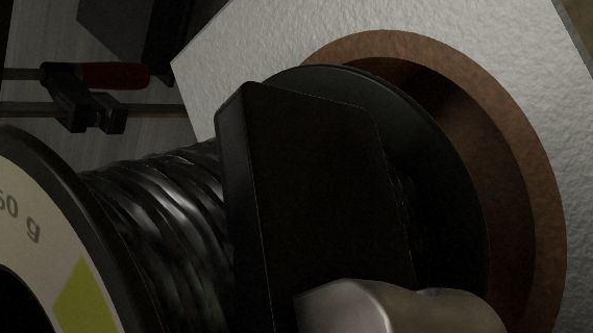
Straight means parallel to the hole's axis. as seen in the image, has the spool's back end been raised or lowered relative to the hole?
it's been lowered.
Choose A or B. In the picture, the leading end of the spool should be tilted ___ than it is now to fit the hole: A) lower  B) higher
A
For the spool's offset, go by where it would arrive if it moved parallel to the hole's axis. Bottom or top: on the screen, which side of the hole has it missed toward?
top
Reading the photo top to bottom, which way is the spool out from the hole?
Toward the top
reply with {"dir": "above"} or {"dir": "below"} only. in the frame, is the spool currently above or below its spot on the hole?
{"dir": "above"}
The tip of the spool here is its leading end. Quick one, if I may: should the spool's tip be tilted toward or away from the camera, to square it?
Toward
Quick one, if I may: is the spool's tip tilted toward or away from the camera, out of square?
Away
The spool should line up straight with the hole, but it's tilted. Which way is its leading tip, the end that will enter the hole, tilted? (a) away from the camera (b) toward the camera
a
